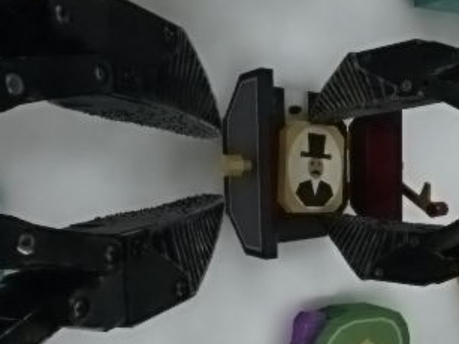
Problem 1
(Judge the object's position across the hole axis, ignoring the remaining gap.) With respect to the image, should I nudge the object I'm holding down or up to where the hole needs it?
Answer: down
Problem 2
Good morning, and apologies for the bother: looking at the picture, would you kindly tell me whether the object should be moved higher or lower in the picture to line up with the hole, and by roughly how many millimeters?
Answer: Lower, by 2.4 mm
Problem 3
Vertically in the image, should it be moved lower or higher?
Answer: Lower
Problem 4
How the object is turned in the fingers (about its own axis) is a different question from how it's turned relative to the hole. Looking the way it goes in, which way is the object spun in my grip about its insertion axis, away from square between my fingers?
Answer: Clockwise
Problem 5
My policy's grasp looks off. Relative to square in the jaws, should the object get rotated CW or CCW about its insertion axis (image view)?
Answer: CCW
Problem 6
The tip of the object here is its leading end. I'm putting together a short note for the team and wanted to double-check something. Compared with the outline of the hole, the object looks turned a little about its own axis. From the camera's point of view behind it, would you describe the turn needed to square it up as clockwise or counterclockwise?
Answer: Counterclockwise
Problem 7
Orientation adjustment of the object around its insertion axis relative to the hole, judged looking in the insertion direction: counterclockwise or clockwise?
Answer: counterclockwise
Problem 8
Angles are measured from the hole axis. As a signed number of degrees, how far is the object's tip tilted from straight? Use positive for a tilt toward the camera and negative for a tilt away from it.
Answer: -4°
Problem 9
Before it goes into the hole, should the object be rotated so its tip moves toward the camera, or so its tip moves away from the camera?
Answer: It should be rotated so its tip moves toward the camera.
